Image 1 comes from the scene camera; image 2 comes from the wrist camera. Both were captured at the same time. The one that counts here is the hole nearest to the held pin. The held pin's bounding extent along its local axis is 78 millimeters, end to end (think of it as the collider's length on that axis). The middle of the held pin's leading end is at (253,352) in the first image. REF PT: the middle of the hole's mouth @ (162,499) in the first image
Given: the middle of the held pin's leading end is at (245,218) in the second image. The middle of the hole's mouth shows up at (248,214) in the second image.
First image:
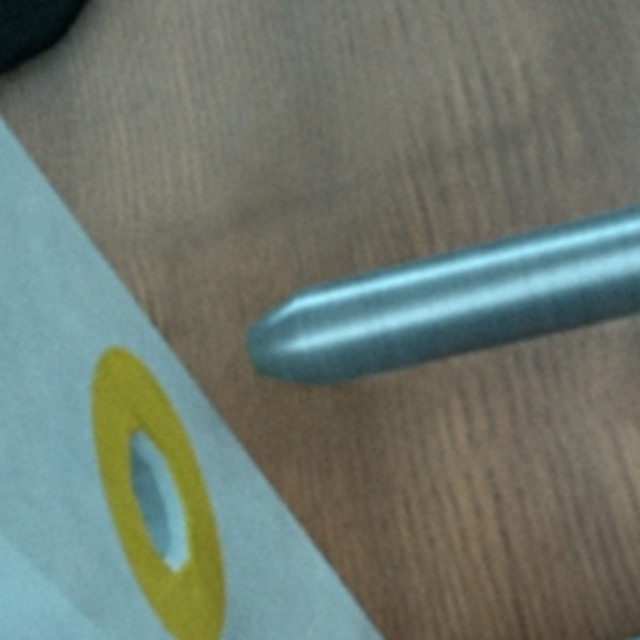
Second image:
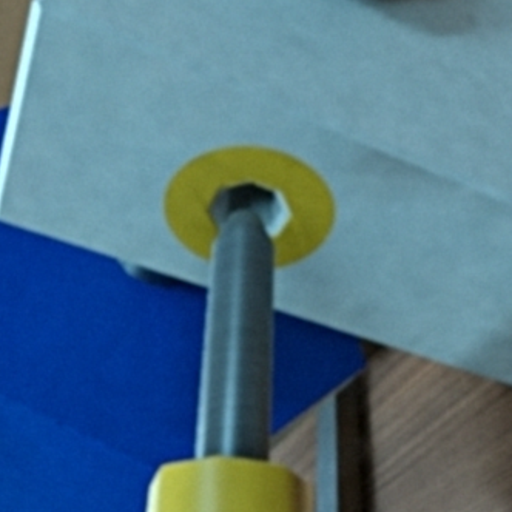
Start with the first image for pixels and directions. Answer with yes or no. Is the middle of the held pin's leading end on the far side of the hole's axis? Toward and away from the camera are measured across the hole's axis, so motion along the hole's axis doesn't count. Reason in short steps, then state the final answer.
The first image: leading end at (253,352), hole at (162,499)
The second image: leading end at (245,218), hole at (248,214)
Let g be the gap along the axis, d the offset away from the first image's camera, and s the offset downward in the first image
s ≈ -9.0 mm
In the first image it looks 10.5 mm out along the axis: 0.95 g + 0.31 d + 0.01 s = 10.5
In the second image it looks -0.4 mm across the axis (right is positive): 0.95 d + 0.31 s = -0.4
Solving: g = 10.3 mm, d = 2.5 mm
=> Yes
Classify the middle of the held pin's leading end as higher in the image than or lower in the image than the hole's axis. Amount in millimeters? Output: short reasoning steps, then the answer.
Leading end at (253,352), hole at (162,499)
Gap along the axis ≈ 10.3 mm
Pushed straight in, it lands at (136,391)
Its miss has a component of 110.3 px up in the image
Scale that way ≈ 12.25 px/mm
Offset = 110.3 / 12.25 = 9.0 mm
=> Higher, 9.0 mm
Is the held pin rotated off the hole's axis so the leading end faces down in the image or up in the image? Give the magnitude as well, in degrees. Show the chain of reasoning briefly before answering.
Leading end at (253,352)
20 mm back along its center line: (501,292)
If it were straight, that would be at (495,269)
The difference has a component of 23.8 px down in the image
At about 13.12 px/mm, that's 23.8 / 13.12 = 1.8 mm
Its back end leans asin(1.8 / 20) = 5° that way, so its leading end points up in the image
=> Up, 5°
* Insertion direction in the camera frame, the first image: [-0.90, 0.28, 0.33]
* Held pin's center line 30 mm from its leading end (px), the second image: (234,429)
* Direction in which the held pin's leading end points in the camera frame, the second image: [0.04, -0.86, 0.51]
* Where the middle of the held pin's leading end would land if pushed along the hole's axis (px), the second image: (250,166)
